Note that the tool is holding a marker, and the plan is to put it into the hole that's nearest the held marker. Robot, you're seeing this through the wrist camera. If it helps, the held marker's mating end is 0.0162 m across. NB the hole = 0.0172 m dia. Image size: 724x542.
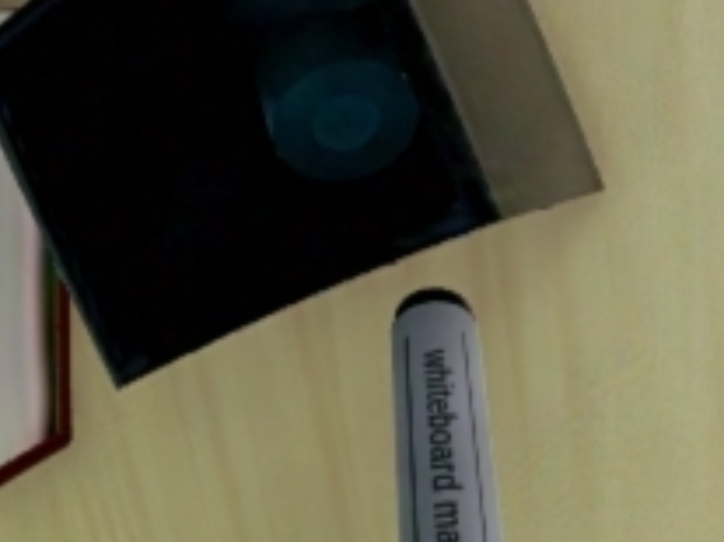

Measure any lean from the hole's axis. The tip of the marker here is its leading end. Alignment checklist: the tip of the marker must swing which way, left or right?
left

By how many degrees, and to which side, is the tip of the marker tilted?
11° to the right

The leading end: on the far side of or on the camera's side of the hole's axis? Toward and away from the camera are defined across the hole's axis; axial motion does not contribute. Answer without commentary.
camera's side

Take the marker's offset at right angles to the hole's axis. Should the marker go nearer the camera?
No

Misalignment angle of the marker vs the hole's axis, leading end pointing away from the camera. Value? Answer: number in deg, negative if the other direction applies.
+7

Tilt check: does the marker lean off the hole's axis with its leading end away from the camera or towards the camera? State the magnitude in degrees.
7° away

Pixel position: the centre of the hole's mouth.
(346, 122)

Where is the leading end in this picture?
(433, 313)

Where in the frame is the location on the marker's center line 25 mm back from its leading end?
(440, 402)

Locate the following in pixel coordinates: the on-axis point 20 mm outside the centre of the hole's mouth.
(362, 161)

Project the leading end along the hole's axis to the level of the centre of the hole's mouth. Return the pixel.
(345, 102)

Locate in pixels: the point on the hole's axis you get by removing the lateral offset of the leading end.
(432, 337)
